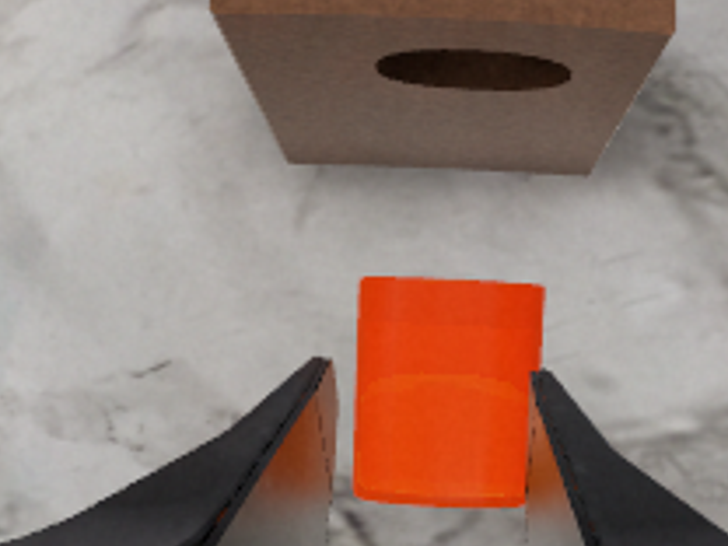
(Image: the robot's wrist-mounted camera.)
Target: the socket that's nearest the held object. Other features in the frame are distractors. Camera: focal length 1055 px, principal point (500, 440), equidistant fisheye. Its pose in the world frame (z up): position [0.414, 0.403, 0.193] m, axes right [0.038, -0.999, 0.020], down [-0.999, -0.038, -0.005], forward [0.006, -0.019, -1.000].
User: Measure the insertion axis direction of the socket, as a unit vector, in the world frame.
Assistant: [1.00, 0.00, 0.00]
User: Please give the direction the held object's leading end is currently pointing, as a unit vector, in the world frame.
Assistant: [0.99, -0.01, 0.11]
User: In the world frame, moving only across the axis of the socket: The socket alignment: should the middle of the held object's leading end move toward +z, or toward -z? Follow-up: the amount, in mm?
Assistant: 4.4 mm +z
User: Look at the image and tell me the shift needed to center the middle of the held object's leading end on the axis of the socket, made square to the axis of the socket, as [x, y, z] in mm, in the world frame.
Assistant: [0.0, -1.8, 4.4]
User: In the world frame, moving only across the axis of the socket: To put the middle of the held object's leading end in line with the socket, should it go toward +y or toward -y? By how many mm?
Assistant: 1.8 mm -y
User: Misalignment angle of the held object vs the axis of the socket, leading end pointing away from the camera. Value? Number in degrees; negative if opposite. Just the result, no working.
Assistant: -6
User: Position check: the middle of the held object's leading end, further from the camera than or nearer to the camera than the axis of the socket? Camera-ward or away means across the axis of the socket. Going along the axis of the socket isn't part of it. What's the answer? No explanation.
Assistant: further
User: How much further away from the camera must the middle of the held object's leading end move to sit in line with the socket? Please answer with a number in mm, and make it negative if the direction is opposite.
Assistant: -4.5
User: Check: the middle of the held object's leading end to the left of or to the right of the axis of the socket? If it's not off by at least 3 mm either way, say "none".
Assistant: none
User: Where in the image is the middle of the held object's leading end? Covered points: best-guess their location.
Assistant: (452, 281)
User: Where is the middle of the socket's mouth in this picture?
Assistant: (473, 71)
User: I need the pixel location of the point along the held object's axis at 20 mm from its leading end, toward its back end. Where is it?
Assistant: (445, 423)
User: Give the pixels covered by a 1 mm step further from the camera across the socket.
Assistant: 2.4
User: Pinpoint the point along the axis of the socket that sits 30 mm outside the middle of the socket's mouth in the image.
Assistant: (464, 278)
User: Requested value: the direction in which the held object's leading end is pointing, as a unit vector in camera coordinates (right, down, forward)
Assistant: [0.05, -0.99, -0.11]
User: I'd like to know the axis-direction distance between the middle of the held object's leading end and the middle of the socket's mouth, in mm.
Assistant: 29.8
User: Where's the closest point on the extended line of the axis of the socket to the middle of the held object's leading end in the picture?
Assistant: (464, 276)
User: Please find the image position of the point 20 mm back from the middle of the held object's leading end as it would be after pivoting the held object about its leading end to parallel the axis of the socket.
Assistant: (446, 423)
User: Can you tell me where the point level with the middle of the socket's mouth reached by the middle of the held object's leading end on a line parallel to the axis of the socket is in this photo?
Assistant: (461, 80)
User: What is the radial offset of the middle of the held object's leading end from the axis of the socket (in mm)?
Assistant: 4.7
